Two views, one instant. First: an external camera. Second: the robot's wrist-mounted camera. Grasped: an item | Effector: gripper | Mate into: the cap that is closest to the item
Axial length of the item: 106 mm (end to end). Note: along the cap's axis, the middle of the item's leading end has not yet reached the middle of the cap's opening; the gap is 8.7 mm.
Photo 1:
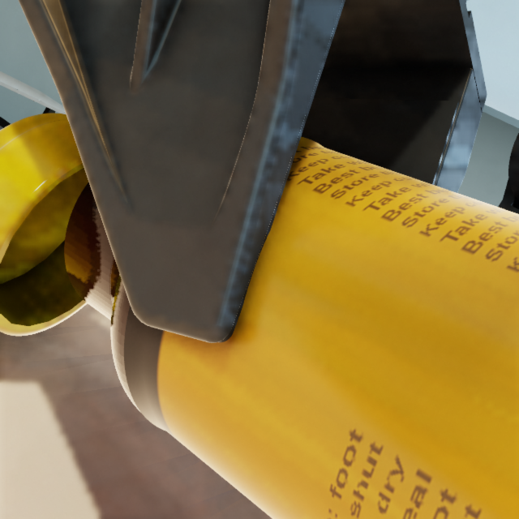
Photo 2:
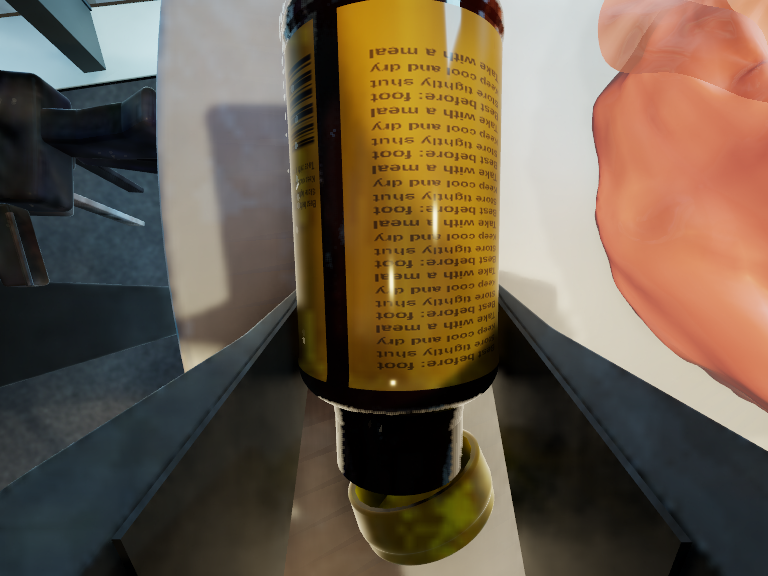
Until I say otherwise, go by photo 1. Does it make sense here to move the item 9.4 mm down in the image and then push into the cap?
Not yet. Tilt the item's back end 4° down in the image and 20° away from the camera, pivoting on its leading end. Then make that move, and push it straight in.
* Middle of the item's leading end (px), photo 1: (144, 230)
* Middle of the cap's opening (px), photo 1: (77, 245)
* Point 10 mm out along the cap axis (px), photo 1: (117, 275)
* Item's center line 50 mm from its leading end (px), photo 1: (374, 359)
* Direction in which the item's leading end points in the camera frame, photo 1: [-0.73, -0.37, 0.57]
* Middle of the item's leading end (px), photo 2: (399, 453)
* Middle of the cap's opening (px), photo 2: (412, 463)
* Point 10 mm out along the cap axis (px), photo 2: (399, 432)
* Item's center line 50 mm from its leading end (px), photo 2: (396, 264)
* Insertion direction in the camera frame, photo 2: [0.36, 0.93, 0.03]
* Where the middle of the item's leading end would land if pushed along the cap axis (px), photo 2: (411, 483)
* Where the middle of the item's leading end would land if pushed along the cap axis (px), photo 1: (109, 205)
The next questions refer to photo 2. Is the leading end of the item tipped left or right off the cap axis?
Left
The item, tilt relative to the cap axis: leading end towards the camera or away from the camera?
Away
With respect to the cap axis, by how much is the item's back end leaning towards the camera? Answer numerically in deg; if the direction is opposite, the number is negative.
8
